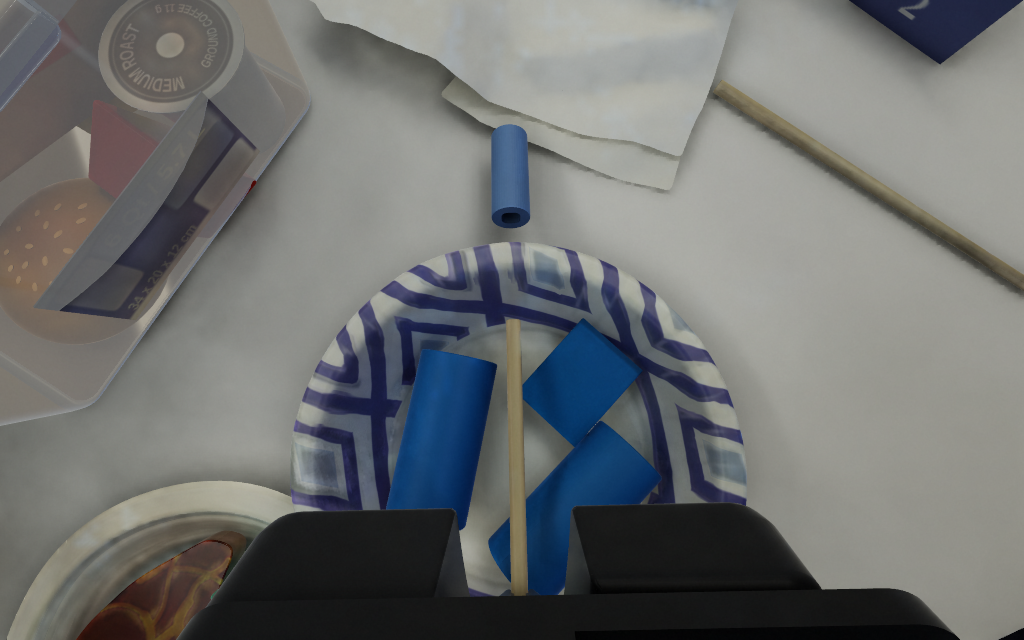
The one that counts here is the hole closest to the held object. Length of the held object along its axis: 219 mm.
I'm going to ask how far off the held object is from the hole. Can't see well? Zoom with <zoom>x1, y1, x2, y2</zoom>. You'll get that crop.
<zoom>380, 160, 650, 430</zoom>
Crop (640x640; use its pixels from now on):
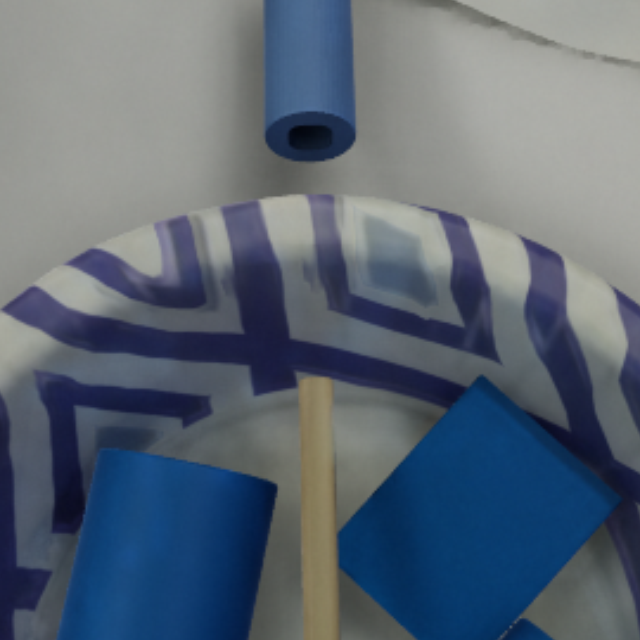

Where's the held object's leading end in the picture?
(316, 382)

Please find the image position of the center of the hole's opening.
(310, 137)

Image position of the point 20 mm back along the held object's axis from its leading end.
(318, 512)

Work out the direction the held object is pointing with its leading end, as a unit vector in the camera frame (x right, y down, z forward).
[-0.02, -0.95, 0.32]

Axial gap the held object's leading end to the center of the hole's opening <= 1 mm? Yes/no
No

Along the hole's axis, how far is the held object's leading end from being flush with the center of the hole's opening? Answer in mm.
41 mm

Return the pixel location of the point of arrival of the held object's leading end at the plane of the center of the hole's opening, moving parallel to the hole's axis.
(311, 149)

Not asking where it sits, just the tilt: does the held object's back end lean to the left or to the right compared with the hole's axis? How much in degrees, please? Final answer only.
0 degrees

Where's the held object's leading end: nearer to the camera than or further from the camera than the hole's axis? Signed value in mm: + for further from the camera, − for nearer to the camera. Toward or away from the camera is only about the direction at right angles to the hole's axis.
3

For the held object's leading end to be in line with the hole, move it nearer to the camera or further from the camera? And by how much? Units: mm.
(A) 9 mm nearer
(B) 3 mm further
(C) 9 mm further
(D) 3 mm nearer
D
